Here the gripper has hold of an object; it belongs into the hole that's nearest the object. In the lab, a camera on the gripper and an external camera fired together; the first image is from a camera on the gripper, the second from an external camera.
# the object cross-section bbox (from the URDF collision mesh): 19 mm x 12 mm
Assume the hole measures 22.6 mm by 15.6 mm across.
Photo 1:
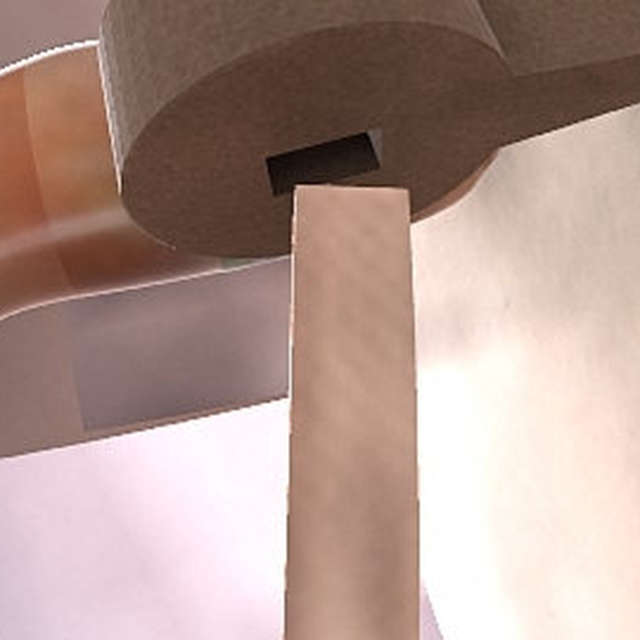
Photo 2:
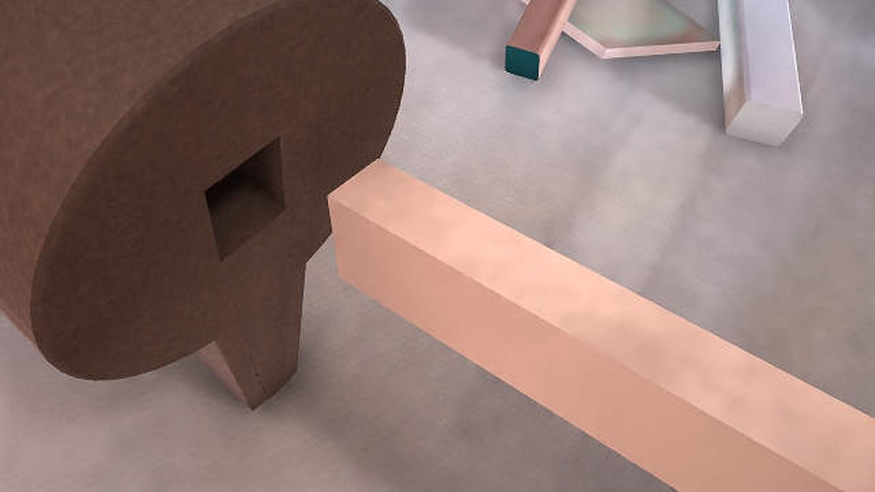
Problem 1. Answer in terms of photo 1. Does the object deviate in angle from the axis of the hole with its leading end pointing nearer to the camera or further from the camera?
Further

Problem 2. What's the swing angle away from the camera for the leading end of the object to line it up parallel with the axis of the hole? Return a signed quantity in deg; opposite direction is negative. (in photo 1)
-4

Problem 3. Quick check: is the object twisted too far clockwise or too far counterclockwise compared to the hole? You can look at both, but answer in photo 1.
clockwise

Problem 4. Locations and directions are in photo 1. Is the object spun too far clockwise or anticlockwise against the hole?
clockwise

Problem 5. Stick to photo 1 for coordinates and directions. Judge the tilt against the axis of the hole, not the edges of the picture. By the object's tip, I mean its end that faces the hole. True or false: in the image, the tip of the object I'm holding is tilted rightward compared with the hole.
True

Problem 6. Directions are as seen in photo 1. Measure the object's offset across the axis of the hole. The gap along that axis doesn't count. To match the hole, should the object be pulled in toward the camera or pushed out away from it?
Pushed out

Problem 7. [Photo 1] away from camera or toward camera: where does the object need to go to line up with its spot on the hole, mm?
away from camera, 10.8 mm
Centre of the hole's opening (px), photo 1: (326, 163)
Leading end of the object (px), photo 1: (349, 204)
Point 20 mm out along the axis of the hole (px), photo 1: (354, 254)
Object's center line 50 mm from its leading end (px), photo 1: (349, 494)
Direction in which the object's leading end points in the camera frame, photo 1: [0.03, -0.87, 0.48]
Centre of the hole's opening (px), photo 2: (248, 201)
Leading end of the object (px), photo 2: (358, 219)
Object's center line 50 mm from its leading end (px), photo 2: (610, 365)
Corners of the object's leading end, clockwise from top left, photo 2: (327, 195), (377, 158), (384, 240), (339, 277)
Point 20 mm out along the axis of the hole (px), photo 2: (332, 275)
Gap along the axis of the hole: 15.2 mm
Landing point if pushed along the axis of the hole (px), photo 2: (295, 166)
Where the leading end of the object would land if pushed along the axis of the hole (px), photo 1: (325, 133)

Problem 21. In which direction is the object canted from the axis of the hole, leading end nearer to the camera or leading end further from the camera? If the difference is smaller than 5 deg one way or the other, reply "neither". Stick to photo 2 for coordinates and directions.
Further

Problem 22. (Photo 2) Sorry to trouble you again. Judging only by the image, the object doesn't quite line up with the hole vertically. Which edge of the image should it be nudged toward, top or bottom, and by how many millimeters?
Bottom, 9.9 mm

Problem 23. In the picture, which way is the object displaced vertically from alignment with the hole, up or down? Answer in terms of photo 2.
Up
